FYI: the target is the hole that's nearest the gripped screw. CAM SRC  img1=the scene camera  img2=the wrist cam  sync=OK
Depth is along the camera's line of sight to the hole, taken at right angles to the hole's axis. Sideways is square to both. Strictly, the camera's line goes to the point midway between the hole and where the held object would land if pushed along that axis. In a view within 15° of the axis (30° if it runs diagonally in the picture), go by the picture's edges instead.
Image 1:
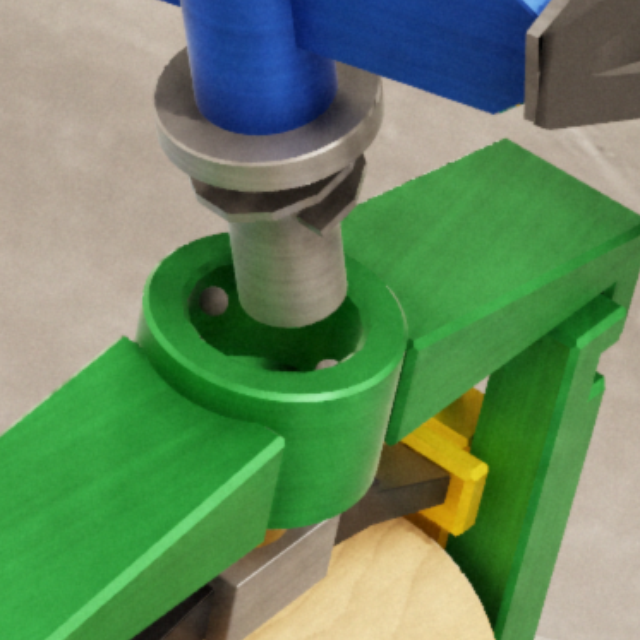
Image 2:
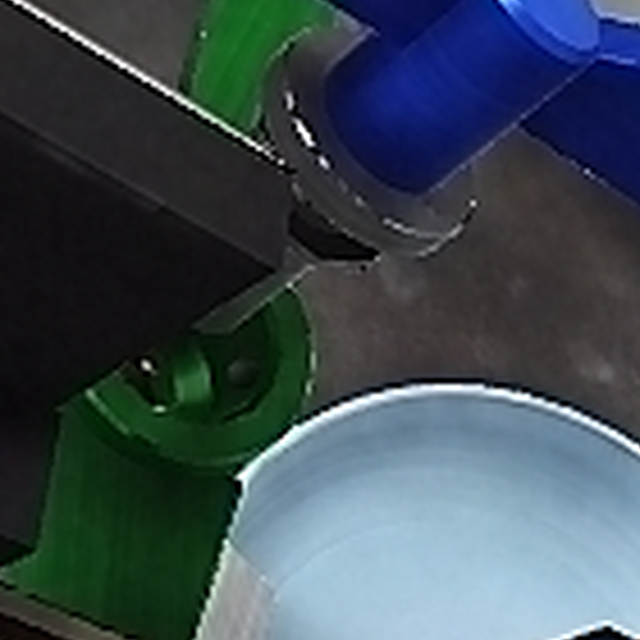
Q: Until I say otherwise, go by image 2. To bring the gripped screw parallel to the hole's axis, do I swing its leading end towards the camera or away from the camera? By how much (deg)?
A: Away, 16 deg
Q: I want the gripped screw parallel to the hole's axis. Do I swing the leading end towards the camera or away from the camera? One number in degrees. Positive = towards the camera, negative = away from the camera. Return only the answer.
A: -16
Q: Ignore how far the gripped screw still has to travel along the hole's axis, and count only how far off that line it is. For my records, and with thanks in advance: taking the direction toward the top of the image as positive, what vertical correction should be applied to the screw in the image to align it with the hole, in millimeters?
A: -3.2 mm
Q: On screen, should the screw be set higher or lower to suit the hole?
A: lower
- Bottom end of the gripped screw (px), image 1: [294, 299]
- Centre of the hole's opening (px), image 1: [276, 310]
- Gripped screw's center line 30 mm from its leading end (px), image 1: [266, 91]
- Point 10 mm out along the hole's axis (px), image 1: [290, 240]
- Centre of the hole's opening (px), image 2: [190, 328]
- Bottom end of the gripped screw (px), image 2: [188, 290]
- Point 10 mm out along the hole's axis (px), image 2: [234, 291]
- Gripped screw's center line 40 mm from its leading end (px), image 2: [453, 69]
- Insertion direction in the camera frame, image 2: [-0.54, 0.50, 0.68]
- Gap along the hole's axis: 4.1 mm
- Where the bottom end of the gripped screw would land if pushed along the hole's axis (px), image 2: [171, 305]
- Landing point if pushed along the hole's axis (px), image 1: [288, 328]
